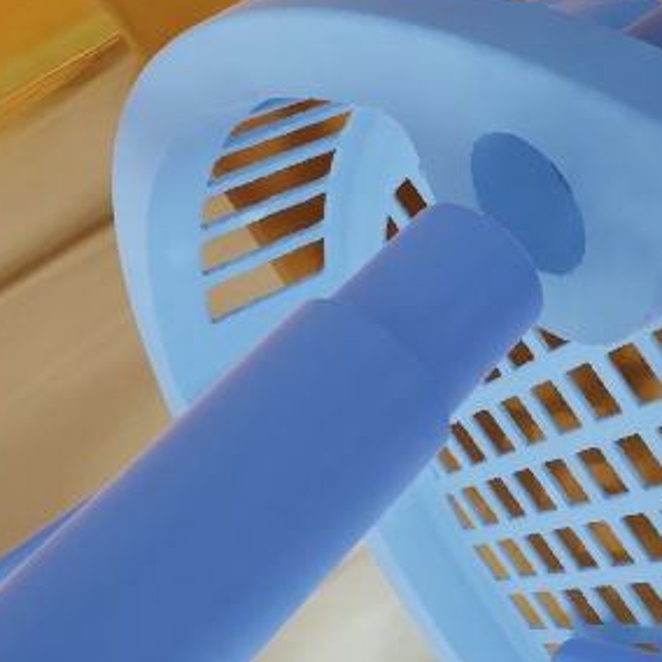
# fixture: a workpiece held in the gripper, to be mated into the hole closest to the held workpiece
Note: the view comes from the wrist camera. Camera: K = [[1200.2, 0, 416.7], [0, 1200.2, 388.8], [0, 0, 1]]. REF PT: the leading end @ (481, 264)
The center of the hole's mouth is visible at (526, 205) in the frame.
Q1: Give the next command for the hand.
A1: Tilt the workpiece's back end 9° toward the top of the picture and 6° away from the viewer, pivoting on its leading end. Move the workpiece 3 mm toward the top of the picture and 1 mm away from the viewer. Then guide it straight in.
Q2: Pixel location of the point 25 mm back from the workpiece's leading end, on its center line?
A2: (339, 408)
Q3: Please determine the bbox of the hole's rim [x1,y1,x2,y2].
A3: [471, 132, 584, 275]
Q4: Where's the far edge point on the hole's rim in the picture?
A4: (493, 229)
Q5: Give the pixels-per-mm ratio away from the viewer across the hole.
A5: 4.6
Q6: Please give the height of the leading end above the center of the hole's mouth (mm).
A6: 10
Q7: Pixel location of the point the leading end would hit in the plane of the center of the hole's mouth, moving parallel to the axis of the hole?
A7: (543, 220)
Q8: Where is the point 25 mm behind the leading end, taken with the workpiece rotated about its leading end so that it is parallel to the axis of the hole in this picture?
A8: (308, 385)
